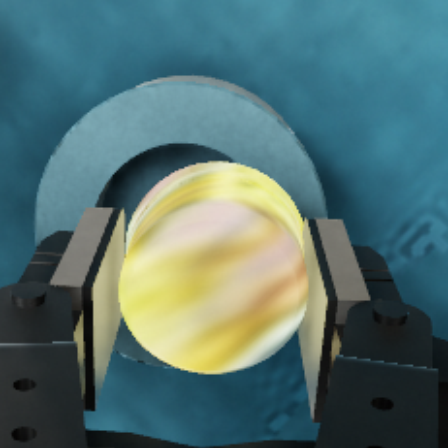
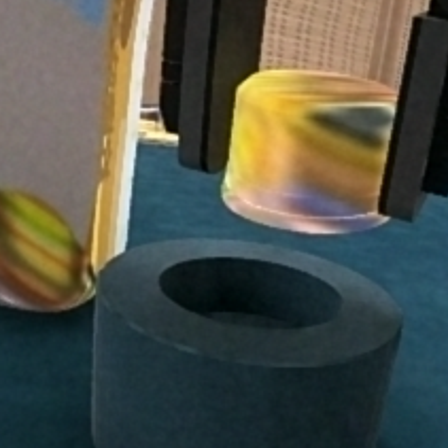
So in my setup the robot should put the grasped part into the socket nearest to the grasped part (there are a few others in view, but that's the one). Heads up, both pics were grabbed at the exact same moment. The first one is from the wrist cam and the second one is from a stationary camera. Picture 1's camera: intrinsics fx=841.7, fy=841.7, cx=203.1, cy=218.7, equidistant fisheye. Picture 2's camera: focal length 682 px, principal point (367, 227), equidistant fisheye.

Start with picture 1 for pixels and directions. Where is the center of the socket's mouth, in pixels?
(179, 231)

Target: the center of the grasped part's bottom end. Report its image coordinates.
(215, 245)

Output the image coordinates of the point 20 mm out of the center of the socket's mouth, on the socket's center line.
(173, 253)

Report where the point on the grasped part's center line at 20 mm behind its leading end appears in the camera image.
(211, 289)

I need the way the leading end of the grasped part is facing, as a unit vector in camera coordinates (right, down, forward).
[0.04, -0.36, 0.93]

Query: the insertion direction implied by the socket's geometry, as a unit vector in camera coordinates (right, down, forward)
[0.03, -0.21, 0.98]

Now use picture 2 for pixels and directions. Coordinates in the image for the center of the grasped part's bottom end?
(308, 199)

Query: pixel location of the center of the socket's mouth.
(251, 289)

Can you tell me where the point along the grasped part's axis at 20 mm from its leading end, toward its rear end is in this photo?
(320, 104)

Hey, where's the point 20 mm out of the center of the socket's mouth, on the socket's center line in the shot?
(265, 198)

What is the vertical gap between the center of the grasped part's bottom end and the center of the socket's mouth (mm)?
21 mm

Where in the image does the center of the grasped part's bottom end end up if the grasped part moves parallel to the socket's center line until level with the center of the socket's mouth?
(291, 295)

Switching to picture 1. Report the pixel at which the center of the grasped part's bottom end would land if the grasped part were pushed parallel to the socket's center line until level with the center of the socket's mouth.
(217, 222)

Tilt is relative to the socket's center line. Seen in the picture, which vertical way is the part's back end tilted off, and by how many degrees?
Down, 9°

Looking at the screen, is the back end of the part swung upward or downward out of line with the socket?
downward

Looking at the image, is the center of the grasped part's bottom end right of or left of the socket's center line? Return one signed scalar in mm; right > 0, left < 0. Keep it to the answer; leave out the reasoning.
8

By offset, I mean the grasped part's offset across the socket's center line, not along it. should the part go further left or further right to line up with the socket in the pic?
further left

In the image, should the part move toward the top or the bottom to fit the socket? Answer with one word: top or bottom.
bottom

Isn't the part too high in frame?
Yes

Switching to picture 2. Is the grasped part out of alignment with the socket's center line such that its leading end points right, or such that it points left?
right

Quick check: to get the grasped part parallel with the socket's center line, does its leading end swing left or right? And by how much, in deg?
left, 3 degrees
